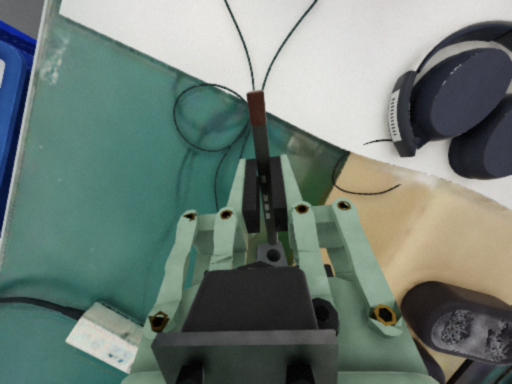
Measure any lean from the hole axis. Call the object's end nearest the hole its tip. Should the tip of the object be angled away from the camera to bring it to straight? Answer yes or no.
yes
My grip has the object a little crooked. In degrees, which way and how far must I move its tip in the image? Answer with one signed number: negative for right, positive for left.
13°
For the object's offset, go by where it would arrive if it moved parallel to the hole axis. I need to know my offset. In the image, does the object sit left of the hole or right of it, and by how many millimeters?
Left of it, 3.4 mm
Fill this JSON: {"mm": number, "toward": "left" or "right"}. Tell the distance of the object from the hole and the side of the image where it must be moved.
{"mm": 3.4, "toward": "right"}
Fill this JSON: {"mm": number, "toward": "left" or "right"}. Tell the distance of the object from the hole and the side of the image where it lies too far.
{"mm": 3.4, "toward": "left"}
